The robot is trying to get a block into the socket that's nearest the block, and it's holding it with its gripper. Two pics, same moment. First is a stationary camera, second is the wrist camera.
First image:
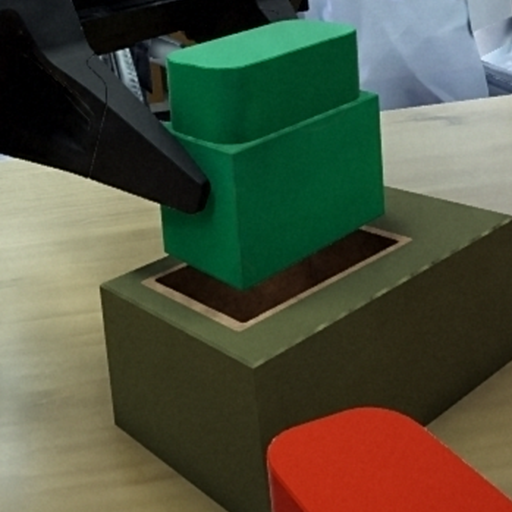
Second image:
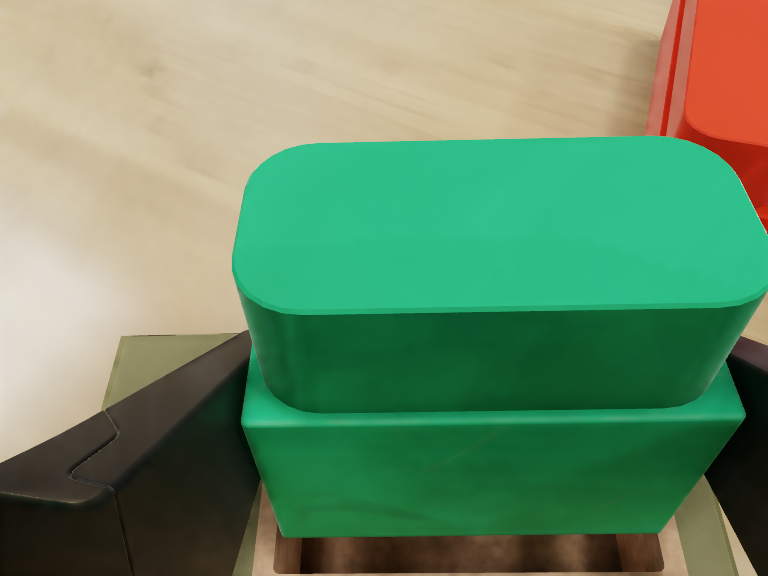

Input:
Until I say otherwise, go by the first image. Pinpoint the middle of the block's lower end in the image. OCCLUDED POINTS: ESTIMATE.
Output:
(277, 232)
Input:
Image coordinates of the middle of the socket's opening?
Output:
(278, 260)
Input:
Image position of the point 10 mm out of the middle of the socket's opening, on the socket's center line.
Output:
(275, 227)
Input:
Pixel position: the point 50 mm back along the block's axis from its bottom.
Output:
(265, 69)
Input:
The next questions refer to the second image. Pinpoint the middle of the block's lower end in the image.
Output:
(463, 449)
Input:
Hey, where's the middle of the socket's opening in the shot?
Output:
(460, 472)
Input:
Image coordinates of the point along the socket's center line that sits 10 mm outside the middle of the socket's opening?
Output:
(462, 451)
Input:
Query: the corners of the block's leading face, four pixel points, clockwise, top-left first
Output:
(295, 378), (621, 373), (663, 533), (280, 538)
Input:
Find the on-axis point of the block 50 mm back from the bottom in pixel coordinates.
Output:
(489, 261)
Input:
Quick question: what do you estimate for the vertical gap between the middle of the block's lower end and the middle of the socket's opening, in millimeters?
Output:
9.0 mm
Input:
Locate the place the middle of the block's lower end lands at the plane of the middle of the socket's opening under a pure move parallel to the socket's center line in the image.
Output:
(462, 468)
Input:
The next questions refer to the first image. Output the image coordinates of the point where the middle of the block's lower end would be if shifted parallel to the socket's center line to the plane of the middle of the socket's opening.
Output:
(280, 261)
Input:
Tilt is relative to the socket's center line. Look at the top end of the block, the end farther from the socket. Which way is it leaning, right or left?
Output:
Right
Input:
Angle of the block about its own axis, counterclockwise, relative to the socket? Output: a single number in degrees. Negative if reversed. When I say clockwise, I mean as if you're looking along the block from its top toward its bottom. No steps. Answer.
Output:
1
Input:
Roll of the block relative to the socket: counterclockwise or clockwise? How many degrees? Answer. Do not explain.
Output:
counterclockwise, 1°
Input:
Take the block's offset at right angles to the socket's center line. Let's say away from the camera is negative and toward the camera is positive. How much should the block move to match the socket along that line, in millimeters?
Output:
-0.8 mm
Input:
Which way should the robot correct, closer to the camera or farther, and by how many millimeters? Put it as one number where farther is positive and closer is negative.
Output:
+0.8 mm
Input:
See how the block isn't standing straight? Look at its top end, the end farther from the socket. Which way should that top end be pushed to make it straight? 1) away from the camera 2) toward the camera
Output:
1
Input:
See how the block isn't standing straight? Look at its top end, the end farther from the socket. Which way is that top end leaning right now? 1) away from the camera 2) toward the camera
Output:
2
